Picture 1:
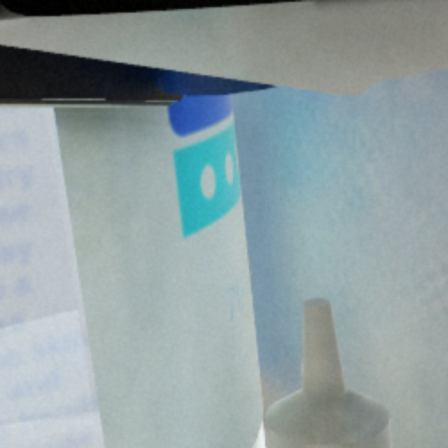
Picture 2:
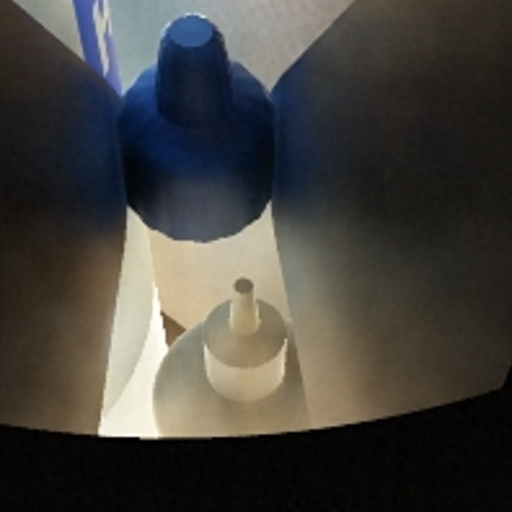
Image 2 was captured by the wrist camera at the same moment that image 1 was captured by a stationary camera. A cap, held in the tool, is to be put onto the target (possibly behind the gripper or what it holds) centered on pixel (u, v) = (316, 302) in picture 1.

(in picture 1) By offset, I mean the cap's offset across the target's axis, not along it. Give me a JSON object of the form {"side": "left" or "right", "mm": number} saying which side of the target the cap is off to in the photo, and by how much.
{"side": "left", "mm": 5}
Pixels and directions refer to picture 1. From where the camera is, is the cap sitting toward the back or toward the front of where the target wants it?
back
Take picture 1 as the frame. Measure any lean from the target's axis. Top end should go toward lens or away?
away
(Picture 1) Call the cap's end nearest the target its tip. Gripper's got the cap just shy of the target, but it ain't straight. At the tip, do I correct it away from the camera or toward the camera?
Toward
